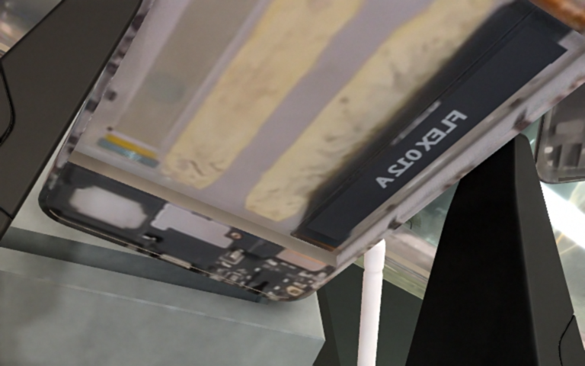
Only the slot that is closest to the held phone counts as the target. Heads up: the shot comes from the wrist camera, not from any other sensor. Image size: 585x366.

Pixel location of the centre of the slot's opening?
(130, 264)
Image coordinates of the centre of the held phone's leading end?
(172, 253)
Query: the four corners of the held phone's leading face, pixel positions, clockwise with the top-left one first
(51, 197), (282, 284), (281, 304), (44, 218)
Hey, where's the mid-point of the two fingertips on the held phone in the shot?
(333, 49)
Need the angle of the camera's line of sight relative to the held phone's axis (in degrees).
36
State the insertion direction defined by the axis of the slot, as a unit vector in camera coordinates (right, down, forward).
[-0.35, 0.81, 0.47]
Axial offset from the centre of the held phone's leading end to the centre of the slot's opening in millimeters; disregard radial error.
6.4 mm
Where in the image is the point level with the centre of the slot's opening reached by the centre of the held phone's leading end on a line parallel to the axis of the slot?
(165, 273)
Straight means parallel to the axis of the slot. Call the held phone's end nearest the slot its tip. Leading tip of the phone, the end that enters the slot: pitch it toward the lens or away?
Toward the lens
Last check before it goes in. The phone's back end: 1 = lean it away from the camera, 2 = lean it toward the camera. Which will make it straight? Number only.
1
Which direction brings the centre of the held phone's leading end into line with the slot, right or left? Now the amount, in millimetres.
8.6 mm left
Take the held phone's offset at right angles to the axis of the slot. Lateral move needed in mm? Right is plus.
-8.6 mm
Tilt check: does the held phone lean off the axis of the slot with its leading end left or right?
Left
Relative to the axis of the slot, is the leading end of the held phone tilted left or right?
Left
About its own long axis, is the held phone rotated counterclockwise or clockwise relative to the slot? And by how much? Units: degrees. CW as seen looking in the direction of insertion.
1 degree clockwise
